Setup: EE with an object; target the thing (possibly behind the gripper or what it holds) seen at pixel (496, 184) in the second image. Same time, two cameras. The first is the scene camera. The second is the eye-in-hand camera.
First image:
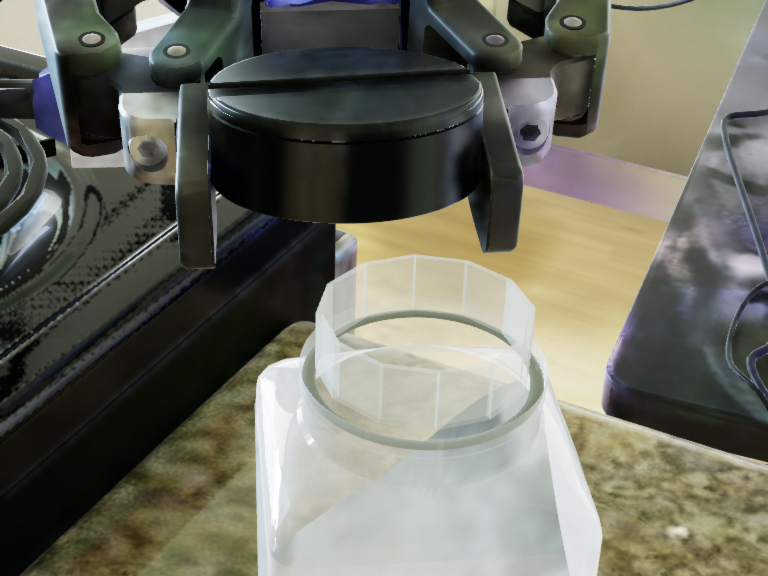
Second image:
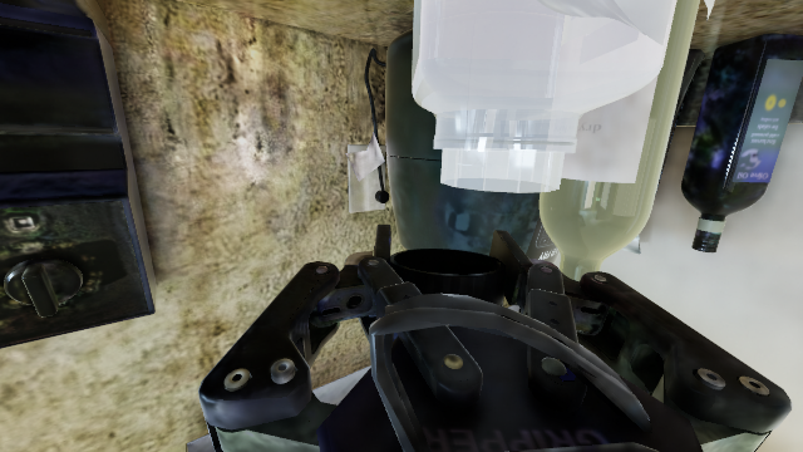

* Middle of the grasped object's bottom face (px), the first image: [346, 174]
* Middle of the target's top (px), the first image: [426, 310]
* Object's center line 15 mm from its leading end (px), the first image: [345, 103]
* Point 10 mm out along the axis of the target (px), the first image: [428, 272]
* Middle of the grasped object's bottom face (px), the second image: [446, 259]
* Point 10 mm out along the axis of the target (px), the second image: [494, 206]
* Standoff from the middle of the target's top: 0.038 m
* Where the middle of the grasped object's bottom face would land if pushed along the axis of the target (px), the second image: [451, 181]
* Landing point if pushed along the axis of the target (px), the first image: [343, 327]
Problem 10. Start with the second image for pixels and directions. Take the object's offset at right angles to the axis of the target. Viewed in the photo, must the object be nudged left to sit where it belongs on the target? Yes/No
No
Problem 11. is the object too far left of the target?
yes
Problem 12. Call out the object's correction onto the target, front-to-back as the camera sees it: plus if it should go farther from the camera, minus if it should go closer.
-1 mm
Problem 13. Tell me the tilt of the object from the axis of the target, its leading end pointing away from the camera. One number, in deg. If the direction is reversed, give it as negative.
7
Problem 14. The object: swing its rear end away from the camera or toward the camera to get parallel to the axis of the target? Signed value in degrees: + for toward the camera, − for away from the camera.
-7
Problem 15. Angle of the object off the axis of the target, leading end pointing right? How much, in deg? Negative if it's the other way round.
-1
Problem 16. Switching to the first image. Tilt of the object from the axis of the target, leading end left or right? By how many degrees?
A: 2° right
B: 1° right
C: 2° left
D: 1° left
A
